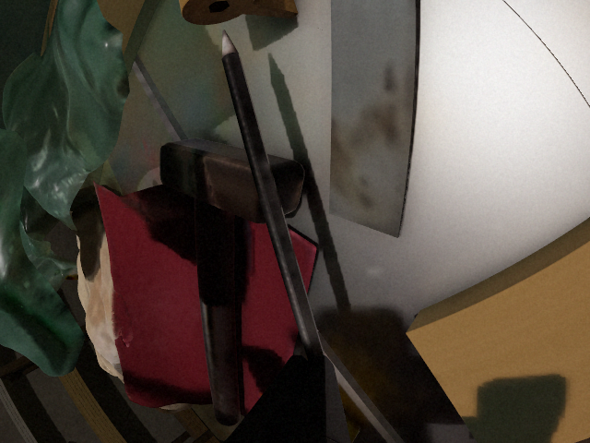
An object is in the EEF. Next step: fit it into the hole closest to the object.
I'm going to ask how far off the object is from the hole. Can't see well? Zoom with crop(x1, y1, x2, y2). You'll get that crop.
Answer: crop(170, 0, 290, 120)
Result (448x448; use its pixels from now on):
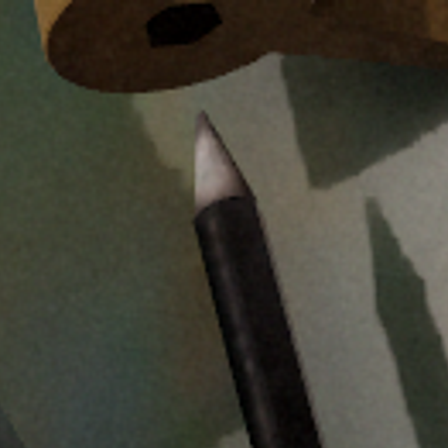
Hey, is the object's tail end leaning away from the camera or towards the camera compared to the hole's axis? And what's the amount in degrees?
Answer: Towards, 4°
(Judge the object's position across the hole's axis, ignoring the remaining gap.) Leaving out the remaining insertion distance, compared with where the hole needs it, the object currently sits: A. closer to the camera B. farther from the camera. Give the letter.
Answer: B
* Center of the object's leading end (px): x=200, y=114
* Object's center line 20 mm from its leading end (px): x=243, y=276
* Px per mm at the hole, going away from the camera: 5.0
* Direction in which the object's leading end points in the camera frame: [-0.27, -0.96, -0.12]
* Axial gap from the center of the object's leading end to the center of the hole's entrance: 5.9 mm
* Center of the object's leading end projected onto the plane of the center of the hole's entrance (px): x=190, y=68
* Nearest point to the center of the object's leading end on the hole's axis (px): x=191, y=72
